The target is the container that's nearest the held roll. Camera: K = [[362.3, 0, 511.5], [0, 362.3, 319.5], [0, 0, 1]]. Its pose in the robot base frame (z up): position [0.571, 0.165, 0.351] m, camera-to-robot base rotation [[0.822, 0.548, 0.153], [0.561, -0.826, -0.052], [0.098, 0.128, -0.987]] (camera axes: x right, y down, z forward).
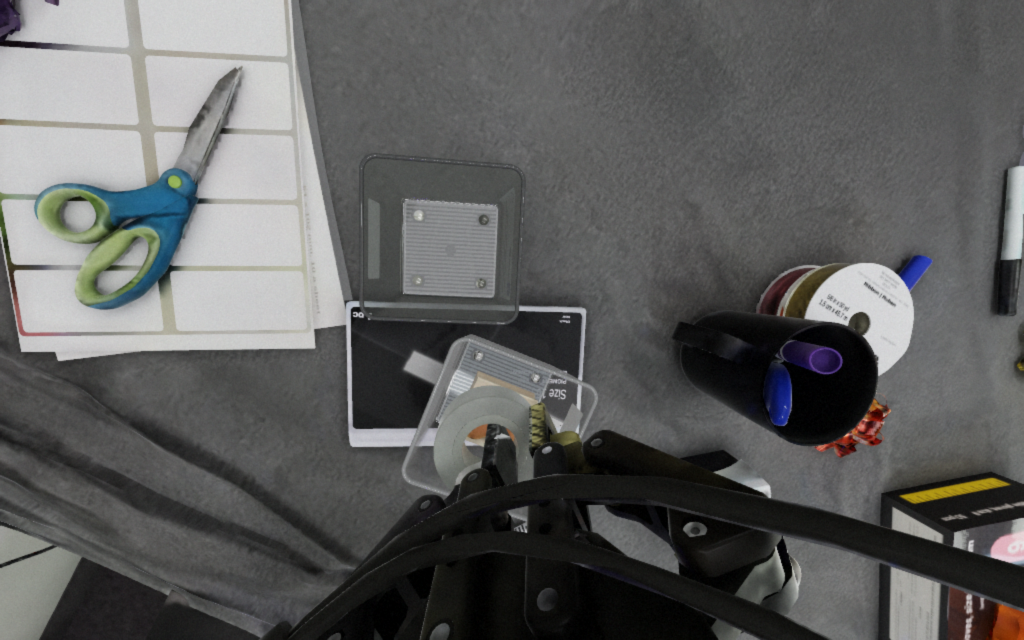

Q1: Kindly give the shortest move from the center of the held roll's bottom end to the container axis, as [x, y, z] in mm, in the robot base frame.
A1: [15.8, -7.9, 0.0]

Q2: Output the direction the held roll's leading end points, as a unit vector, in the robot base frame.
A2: [0.02, -0.02, -1.00]

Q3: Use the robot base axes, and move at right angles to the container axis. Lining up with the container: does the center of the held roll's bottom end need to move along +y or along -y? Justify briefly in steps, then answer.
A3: Move right ≈ 6.9 mm, along [0.76, 0.65, 0.00]
Move to the far side ≈ 16.3 mm, along [0.65, -0.76, 0.00]
y: 6.9 × 0.65 + 16.3 × -0.76 = -7.9 mm
Final answer: -y

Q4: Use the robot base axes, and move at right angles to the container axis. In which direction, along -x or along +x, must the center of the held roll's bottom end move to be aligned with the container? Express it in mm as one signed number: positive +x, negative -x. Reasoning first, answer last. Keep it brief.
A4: Move right ≈ 6.9 mm, along [0.76, 0.65, 0.00]
Move to the far side ≈ 16.3 mm, along [0.65, -0.76, 0.00]
x: 6.9 × 0.76 + 16.3 × 0.65 = 15.8 mm
Final answer: +15.8

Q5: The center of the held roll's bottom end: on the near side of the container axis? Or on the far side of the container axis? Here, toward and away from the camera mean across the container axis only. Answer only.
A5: near side

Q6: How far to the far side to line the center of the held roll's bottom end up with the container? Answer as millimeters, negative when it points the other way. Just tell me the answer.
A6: +16.3
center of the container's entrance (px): (501, 434)
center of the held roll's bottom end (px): (489, 434)
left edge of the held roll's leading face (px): (438, 442)
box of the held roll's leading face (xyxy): [437, 385, 539, 483]
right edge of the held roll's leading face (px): (539, 427)
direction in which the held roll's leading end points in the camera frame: [-0.09, -0.10, 0.99]
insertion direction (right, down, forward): [-0.10, -0.13, 0.99]
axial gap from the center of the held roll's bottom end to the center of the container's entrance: 32.7 mm
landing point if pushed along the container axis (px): (487, 411)
